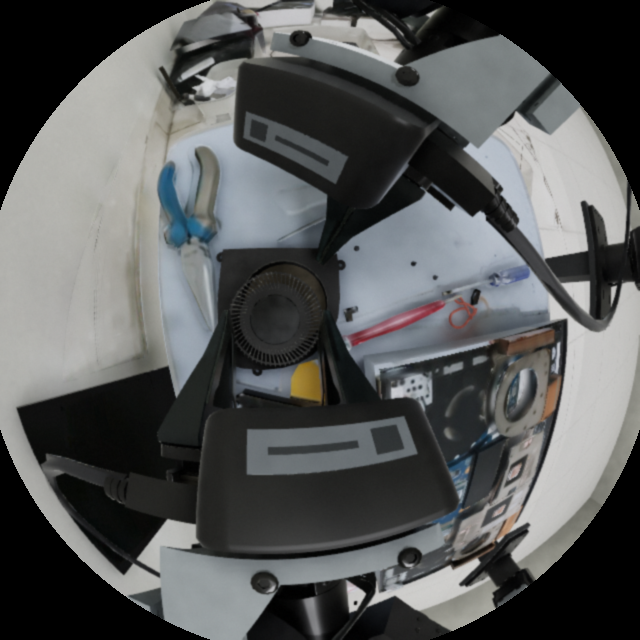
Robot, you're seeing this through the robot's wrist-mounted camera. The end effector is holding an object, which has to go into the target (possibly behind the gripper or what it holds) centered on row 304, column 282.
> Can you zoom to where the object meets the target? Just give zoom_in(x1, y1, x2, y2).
zoom_in(170, 230, 360, 420)
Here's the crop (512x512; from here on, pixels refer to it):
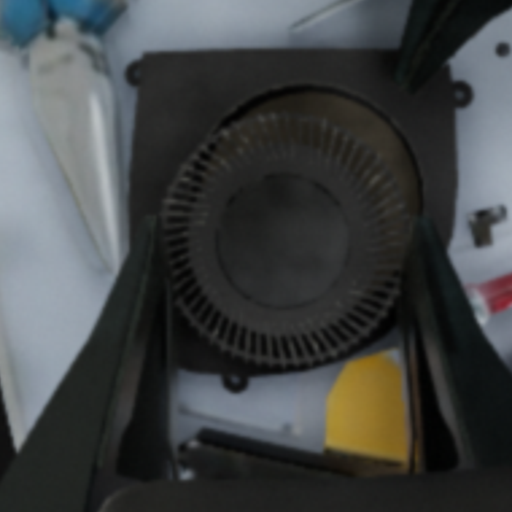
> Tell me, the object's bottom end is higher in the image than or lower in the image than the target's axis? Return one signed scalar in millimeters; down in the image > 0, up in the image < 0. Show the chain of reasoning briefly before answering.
Leading end at (283, 240), target at (304, 201)
Gap along the axis ≈ 12.8 mm
Pushed straight in, it lands at (291, 238)
Its miss has a component of 36.2 px down in the image
Scale that way ≈ 3.95 px/mm
Offset = 36.2 / 3.95 = 9.2 mm
Final answer: 9.2
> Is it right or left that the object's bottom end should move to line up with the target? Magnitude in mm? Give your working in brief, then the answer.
Leading end at (283, 240), target at (304, 201)
Gap along the axis ≈ 12.8 mm
Pushed straight in, it lands at (291, 238)
Its miss has a component of 13.5 px left
Scale that way ≈ 3.9 px/mm
Offset = 13.5 / 3.9 = 3.5 mm
Final answer: Right, 3.5 mm
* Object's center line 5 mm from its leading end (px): (282, 242)
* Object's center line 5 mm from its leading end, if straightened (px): (280, 241)
